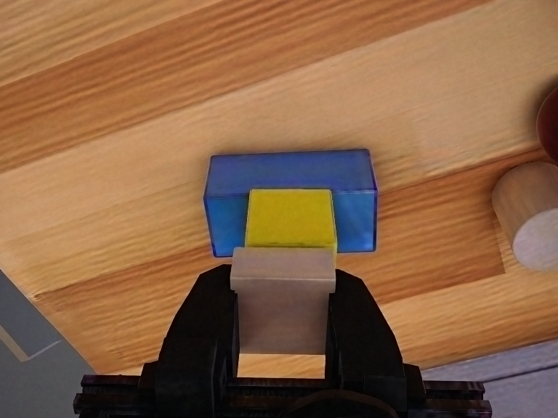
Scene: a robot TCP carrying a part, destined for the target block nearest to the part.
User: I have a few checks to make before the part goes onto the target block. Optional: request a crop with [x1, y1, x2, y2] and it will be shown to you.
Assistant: [180, 180, 390, 390]
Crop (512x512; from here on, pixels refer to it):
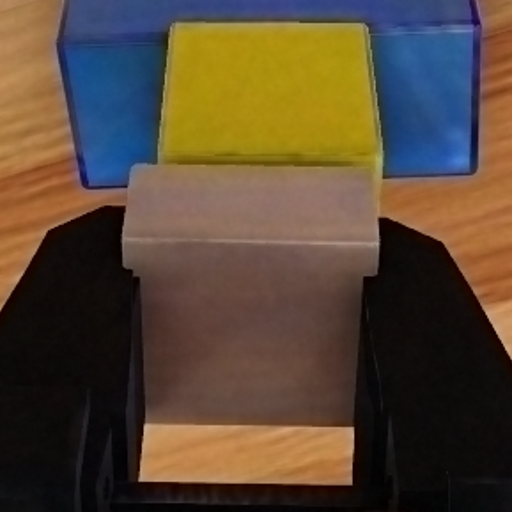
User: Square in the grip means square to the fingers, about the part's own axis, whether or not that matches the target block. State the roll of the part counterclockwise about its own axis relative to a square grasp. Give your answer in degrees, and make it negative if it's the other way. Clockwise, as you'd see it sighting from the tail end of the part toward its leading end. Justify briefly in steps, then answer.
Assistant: Across its leading end, its midline runs from (134, 255) to (367, 259)
Square in the fingers, that would run from (134, 255) to (367, 259)
So it's rolled about 0°
So: 0
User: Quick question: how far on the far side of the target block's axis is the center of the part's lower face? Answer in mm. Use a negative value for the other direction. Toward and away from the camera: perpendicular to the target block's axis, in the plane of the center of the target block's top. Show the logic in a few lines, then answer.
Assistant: Leading end at (251, 257), target block at (270, 243)
Gap along the axis ≈ 5.1 mm
Pushed straight on, it lands at (251, 230)
Its miss has a component of 12.5 px toward the camera
Scale that way ≈ 5.76 px/mm
Offset = 12.5 / 5.76 = 2.2 mm
So: -2.2
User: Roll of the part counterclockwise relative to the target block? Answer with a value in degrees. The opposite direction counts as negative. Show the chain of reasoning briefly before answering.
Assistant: Across its leading end, its midline runs from (134, 255) to (367, 259)
Matched to the target block, that would run from (134, 256) to (367, 258)
So it's rolled about 1° clockwise
So: -1
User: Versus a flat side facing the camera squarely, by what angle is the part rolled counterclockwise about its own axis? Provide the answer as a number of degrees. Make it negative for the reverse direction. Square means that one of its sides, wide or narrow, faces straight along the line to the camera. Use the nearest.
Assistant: 0
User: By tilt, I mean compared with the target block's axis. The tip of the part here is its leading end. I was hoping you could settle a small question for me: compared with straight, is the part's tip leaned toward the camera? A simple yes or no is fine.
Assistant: No
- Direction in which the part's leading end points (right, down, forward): [0.02, -0.56, 0.83]
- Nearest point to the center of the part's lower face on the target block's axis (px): (270, 270)
